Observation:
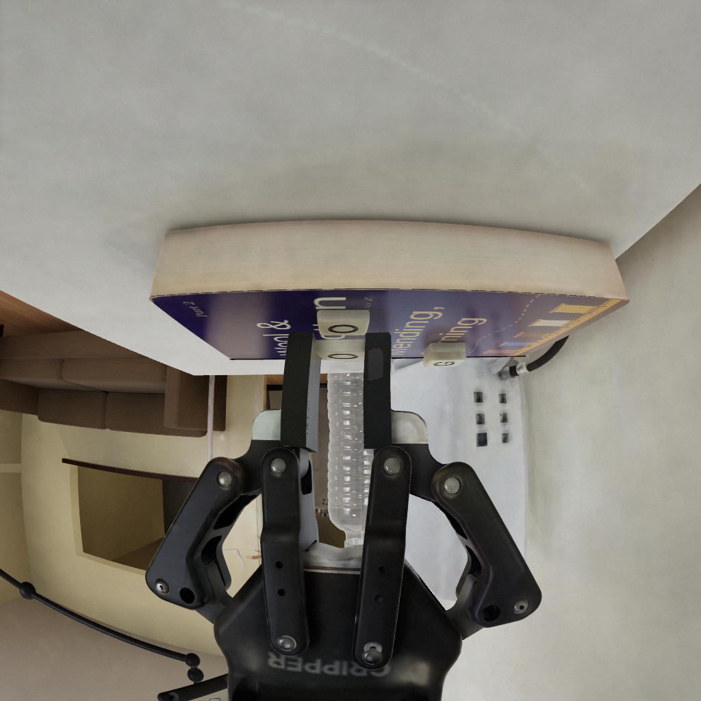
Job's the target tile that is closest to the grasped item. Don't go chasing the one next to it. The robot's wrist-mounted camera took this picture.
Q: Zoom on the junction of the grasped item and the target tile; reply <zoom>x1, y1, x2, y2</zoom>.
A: <zoom>270, 290, 380, 400</zoom>
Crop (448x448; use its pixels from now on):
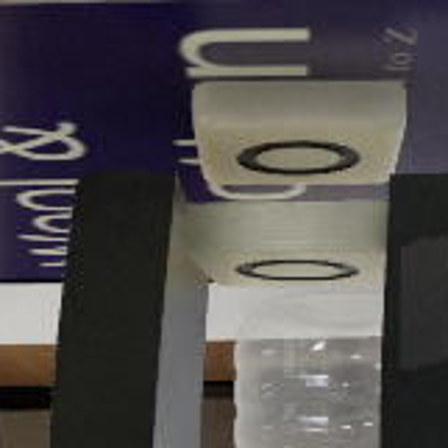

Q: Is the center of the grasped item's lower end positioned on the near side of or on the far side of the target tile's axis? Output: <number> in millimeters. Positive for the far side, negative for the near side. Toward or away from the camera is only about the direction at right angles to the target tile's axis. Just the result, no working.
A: -0.2

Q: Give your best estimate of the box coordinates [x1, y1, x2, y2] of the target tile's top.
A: [190, 124, 409, 187]

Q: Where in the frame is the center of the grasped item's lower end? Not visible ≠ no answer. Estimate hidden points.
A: (298, 224)

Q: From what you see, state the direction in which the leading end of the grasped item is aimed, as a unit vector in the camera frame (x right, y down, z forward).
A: [0.01, -0.98, 0.20]

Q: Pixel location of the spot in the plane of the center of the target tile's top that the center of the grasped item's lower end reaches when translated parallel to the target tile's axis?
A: (297, 157)

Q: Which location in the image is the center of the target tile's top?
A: (299, 158)

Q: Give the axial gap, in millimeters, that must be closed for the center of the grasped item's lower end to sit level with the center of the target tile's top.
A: 6.5 mm

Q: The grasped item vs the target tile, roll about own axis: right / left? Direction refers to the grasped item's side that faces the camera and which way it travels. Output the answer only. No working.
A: left

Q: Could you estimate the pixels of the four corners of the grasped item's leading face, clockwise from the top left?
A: (176, 202), (394, 199), (407, 243), (216, 245)

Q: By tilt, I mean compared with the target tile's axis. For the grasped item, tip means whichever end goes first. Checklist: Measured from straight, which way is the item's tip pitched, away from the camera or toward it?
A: The tip is pitched 2.5° toward the camera.

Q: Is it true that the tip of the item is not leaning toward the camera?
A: No
